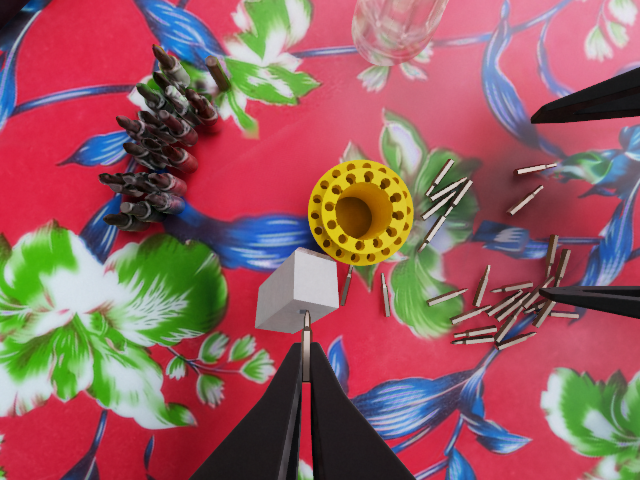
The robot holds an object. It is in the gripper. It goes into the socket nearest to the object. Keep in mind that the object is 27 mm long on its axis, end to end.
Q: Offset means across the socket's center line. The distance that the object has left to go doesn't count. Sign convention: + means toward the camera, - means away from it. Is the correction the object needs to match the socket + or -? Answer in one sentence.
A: The correction is -.
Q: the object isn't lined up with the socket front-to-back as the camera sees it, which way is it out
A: forward, toward the camera
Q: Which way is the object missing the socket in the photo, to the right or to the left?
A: It's missing it to the right.
